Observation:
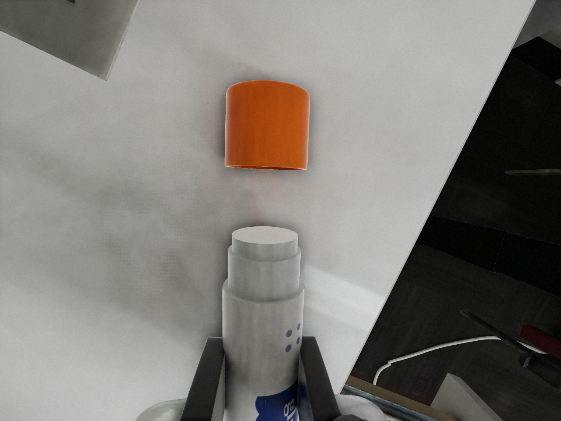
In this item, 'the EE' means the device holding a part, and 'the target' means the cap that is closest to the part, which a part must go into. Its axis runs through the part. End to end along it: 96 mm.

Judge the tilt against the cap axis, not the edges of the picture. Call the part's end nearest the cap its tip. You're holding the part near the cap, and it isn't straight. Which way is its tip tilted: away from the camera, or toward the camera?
toward

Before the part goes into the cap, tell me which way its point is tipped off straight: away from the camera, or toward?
Toward
